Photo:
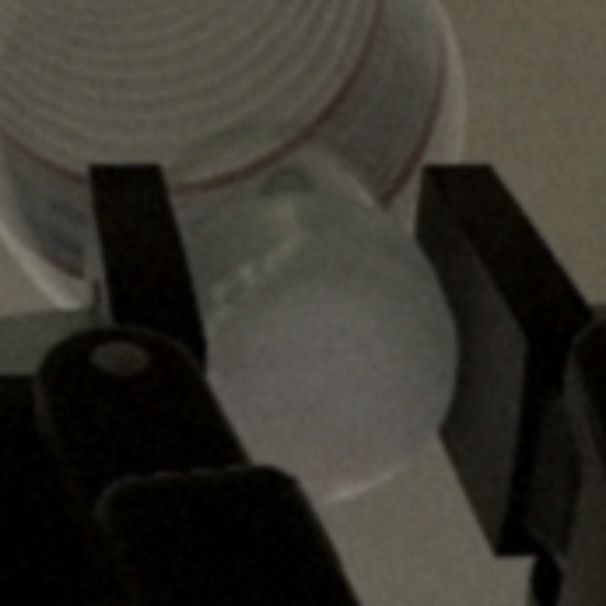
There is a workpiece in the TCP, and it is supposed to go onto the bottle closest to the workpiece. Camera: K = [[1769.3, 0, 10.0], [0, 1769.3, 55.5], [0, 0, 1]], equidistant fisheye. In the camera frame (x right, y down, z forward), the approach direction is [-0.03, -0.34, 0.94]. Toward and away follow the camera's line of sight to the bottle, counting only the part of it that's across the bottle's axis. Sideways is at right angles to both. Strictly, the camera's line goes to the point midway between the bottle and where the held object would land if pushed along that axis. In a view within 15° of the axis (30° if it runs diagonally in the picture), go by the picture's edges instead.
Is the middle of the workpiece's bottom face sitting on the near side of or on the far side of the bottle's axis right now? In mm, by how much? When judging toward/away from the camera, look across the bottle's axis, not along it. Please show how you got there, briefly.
Leading end at (292, 325), bottle at (284, 297)
Gap along the axis ≈ 2.3 mm
Pushed straight on, it lands at (287, 314)
Its miss has a component of 16.8 px to the far side
Scale that way ≈ 9.01 px/mm
Offset = 16.8 / 9.01 = 1.9 mm
Final answer: 1.9 mm to the far side
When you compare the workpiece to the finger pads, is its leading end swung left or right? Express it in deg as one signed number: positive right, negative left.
0
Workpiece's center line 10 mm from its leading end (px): (310, 378)
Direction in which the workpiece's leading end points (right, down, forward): [-0.02, -0.34, 0.94]
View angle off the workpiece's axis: 30°
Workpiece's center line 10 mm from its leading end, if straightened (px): (311, 379)
